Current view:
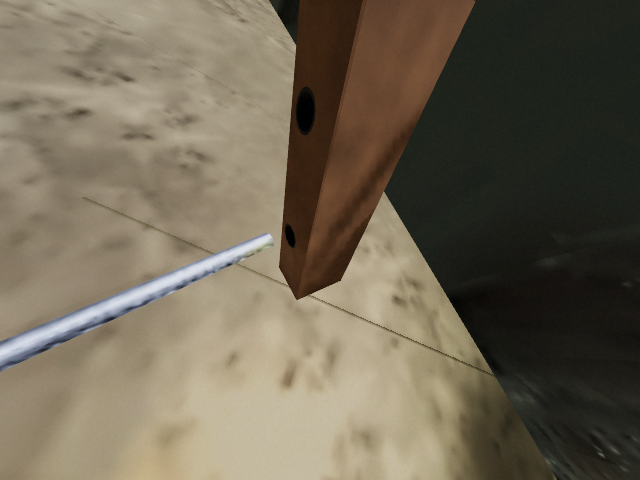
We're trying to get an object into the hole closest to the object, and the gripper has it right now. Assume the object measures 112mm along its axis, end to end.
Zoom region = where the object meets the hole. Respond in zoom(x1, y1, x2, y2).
zoom(160, 170, 300, 310)
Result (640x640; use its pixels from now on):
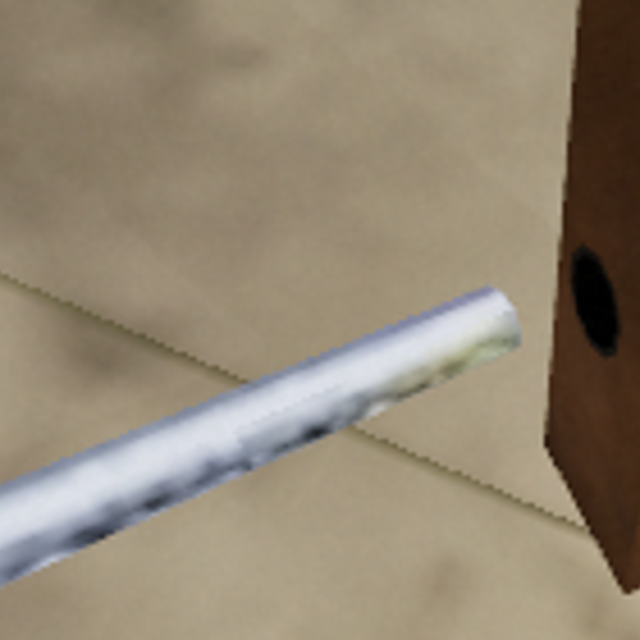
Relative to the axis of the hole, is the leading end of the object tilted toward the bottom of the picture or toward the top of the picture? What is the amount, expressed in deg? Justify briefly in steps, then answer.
Leading end at (506, 315)
30 mm back along its center line: (121, 483)
If it were straight, that would be at (96, 416)
The difference has a component of 71.0 px toward the bottom of the picture
At about 14.24 px/mm, that's 71.0 / 14.24 = 5.0 mm
Its back end leans asin(5.0 / 30) = 10° that way, so its leading end points toward the top of the picture
Final answer: up, 10 degrees
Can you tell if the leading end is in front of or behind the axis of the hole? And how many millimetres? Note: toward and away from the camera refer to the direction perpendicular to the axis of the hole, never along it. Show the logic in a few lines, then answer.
Leading end at (506, 315), hole at (594, 302)
Gap along the axis ≈ 8.8 mm
Pushed straight in, it lands at (597, 293)
Its miss has a component of 5.3 px toward the viewer
Scale that way ≈ 3.92 px/mm
Offset = 5.3 / 3.92 = 1.4 mm
Final answer: in front, 1.4 mm
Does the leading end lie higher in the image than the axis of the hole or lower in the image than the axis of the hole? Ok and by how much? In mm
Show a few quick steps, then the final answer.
Leading end at (506, 315), hole at (594, 302)
Gap along the axis ≈ 8.8 mm
Pushed straight in, it lands at (597, 293)
Its miss has a component of 7.8 px toward the top of the picture
Scale that way ≈ 10.66 px/mm
Offset = 7.8 / 10.66 = 0.7 mm
Final answer: higher, 0.7 mm
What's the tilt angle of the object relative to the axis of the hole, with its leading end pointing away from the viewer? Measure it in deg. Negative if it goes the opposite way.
3
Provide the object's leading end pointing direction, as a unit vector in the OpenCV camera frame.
[0.76, -0.39, 0.52]
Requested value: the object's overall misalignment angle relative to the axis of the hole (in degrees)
10 degrees
